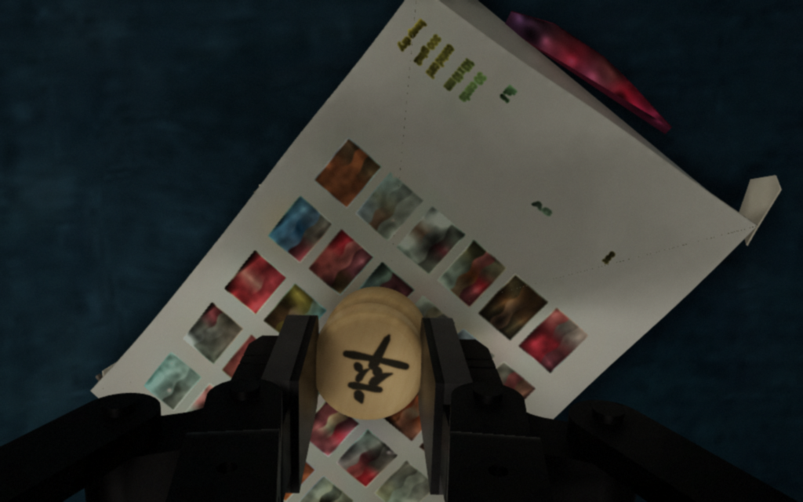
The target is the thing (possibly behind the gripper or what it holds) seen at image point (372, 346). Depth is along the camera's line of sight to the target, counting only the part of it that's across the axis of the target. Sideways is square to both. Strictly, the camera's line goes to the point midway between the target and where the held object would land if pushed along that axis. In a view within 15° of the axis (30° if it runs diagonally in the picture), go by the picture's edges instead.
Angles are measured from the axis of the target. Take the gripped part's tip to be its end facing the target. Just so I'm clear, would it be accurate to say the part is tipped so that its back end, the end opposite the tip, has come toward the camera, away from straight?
Yes
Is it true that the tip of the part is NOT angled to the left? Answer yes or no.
no
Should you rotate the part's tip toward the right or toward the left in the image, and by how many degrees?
Toward the right, 8°
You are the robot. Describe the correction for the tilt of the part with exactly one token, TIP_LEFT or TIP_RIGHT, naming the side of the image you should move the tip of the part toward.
TIP_RIGHT
